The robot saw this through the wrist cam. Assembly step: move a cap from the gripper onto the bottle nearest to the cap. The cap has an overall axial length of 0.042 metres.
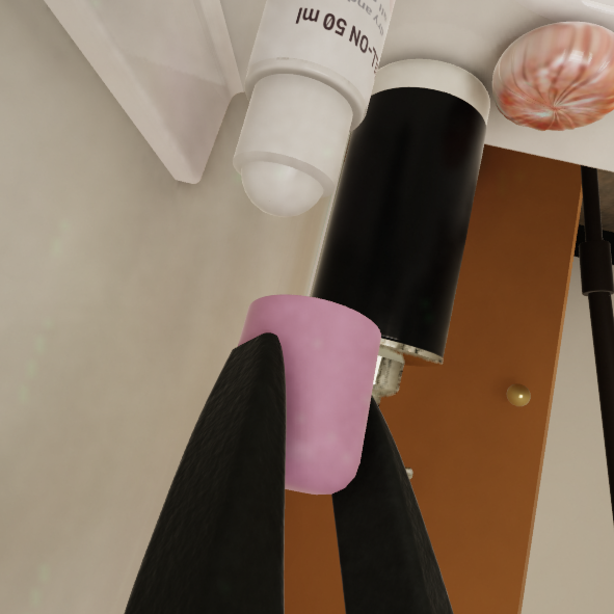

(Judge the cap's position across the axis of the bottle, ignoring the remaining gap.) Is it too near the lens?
Yes
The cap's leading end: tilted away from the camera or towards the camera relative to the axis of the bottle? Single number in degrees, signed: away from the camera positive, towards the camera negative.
+15
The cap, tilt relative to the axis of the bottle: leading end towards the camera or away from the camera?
Away
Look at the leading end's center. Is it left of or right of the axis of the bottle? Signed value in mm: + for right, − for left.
+18.6
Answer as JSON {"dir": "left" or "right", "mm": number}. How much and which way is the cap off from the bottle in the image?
{"dir": "right", "mm": 18.6}
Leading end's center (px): [314, 324]
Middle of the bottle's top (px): [273, 213]
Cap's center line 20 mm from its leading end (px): [298, 396]
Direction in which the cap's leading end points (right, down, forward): [0.21, -0.88, 0.43]
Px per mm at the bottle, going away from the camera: 1.0
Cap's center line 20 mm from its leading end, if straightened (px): [296, 397]
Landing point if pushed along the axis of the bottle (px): [337, 228]
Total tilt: 15 deg
